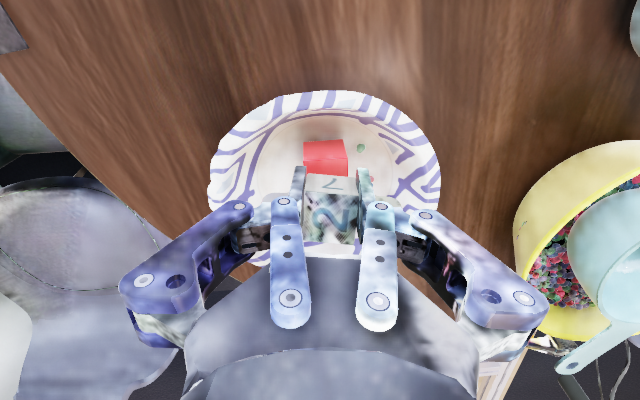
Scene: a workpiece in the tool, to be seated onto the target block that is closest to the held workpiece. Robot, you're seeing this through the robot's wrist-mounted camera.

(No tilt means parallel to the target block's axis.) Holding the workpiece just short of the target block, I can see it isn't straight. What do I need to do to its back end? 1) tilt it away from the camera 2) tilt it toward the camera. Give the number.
1
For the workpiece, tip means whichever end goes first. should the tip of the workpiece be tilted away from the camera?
no
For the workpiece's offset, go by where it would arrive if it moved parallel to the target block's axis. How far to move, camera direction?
8.6 mm away from the camera.
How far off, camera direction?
8.6 mm too close to the camera.
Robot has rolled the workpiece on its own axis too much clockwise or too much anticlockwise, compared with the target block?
clockwise
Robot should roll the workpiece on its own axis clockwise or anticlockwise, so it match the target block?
anticlockwise
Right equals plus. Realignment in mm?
-1.5 mm
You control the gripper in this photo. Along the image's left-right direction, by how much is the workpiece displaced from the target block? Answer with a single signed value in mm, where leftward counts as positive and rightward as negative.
-1.5 mm
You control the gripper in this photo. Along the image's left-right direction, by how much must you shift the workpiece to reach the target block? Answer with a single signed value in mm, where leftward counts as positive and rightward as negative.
+1.5 mm
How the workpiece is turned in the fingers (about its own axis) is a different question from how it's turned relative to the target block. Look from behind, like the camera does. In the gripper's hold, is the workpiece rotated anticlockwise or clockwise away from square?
It's rotated clockwise by 3 degrees.
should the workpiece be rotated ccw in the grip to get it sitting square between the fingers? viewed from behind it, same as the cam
yes
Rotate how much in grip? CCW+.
+3°
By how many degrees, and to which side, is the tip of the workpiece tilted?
3° to the right
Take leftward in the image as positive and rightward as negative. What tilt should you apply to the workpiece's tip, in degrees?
3°
